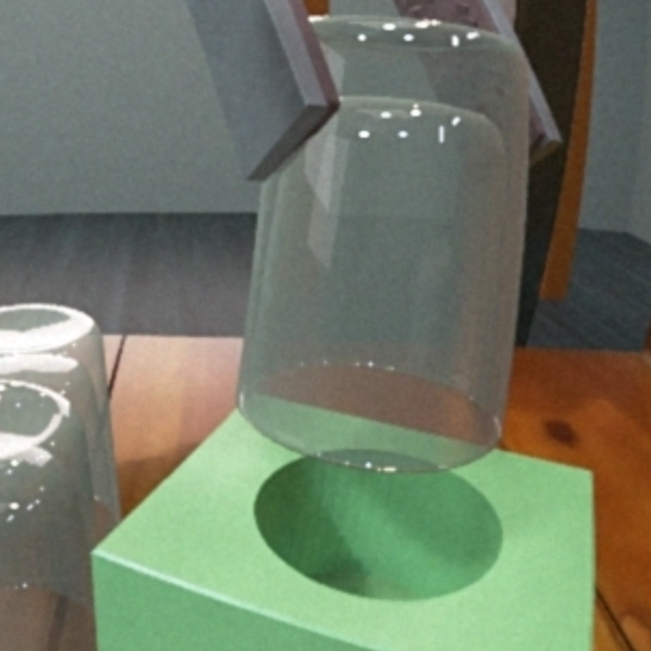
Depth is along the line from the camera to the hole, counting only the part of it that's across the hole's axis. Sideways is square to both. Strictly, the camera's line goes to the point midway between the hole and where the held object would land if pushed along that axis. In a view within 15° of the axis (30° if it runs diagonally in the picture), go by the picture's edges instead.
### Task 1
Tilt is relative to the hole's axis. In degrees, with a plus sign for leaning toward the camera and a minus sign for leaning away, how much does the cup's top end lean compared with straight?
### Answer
-4°
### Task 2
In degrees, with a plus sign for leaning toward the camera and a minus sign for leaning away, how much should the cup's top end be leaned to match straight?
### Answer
+4°
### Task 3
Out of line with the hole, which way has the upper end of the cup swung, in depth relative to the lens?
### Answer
Away from the lens
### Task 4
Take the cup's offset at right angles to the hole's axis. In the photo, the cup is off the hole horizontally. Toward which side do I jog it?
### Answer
The right side
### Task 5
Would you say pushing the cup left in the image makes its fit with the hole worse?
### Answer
Yes
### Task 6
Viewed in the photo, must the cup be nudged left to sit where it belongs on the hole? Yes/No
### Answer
No
